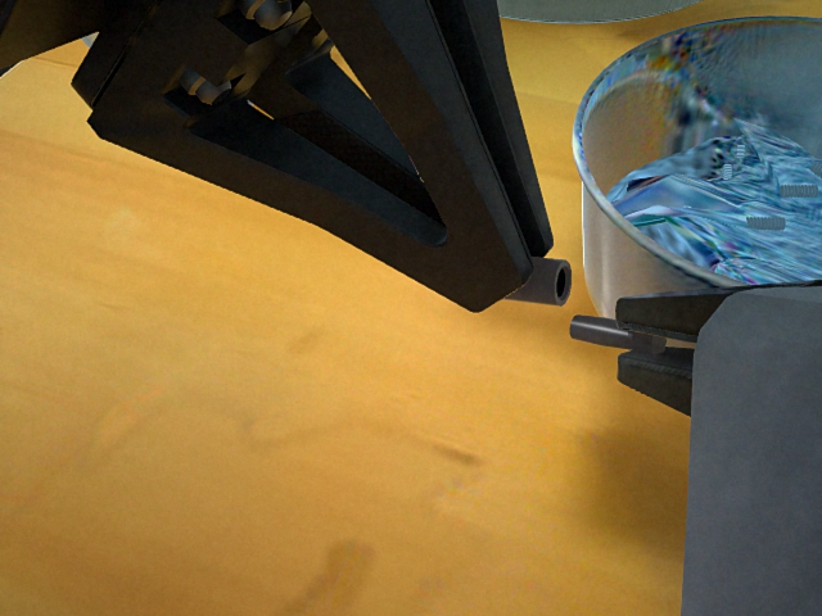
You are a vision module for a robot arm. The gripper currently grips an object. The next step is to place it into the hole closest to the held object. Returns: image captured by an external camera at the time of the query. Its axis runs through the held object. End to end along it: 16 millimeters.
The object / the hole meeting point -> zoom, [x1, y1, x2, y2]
[550, 250, 740, 440]
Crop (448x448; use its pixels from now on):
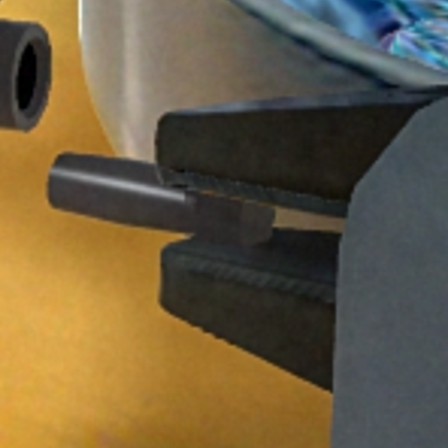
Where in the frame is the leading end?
(60, 181)
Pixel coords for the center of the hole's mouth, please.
(31, 77)
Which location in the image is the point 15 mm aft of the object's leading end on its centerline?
(245, 212)
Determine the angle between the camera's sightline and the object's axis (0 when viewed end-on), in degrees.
63°
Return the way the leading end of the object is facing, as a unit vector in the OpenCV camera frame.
[-0.79, -0.14, 0.60]
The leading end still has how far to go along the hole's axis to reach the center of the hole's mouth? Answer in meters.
0.003 m
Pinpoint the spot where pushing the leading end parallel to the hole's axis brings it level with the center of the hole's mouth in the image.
(22, 175)
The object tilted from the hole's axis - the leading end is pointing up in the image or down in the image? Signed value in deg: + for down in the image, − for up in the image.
-1
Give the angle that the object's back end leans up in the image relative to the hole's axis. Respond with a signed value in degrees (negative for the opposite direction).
-1
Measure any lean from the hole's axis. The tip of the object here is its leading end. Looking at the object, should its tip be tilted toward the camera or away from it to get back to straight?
toward
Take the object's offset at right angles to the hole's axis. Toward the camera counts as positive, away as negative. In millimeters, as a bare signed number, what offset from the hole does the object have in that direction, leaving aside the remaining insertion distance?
-1
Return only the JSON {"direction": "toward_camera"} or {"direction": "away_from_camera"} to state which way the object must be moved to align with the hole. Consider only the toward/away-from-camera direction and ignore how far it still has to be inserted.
{"direction": "toward_camera"}
